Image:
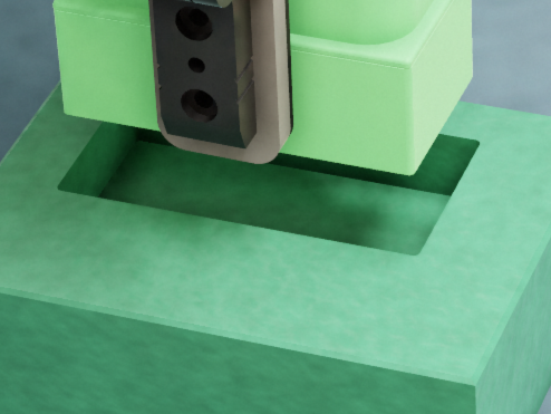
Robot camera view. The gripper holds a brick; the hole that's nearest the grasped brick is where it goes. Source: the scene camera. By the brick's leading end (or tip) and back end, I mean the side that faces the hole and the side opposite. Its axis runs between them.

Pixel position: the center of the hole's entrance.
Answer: [269, 165]
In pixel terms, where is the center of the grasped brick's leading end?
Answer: [268, 94]
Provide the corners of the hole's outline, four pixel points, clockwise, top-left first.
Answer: [131, 80], [481, 140], [418, 256], [55, 189]
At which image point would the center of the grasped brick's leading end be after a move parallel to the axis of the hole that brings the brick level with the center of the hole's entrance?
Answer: [273, 174]
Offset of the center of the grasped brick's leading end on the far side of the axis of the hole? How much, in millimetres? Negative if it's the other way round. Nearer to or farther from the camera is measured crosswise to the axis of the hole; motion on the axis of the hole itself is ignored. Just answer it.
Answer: -2.7
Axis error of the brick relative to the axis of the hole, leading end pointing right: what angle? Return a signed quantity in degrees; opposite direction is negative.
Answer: 0
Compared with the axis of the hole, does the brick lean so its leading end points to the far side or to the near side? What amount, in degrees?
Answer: 1° to the near side
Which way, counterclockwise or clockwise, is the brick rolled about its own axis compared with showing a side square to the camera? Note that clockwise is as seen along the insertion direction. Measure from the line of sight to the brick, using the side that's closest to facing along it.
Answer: clockwise
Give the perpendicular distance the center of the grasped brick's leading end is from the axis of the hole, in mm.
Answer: 2.8
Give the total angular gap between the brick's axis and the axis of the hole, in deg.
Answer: 1
